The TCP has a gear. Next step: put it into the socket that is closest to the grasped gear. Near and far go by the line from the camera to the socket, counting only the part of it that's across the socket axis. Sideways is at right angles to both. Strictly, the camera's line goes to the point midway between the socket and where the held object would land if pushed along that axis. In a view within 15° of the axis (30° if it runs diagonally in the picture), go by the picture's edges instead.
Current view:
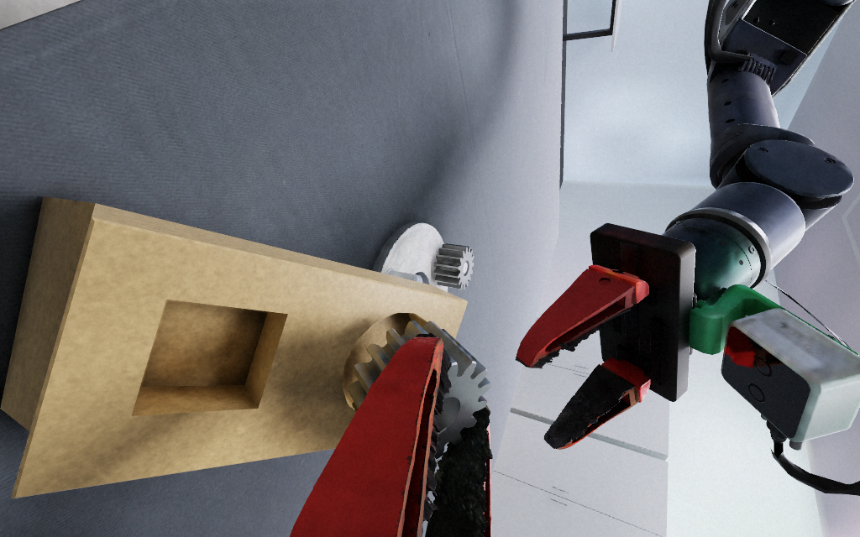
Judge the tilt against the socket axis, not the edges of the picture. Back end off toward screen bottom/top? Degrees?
Toward screen bottom, 11°

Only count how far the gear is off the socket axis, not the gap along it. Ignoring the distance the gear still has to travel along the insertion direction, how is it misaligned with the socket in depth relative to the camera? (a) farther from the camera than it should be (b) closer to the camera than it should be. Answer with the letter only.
b

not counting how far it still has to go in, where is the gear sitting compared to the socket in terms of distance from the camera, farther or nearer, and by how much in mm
nearer, 4.1 mm

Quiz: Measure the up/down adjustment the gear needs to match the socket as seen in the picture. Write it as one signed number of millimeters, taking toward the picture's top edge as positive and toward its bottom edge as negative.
-0.8 mm
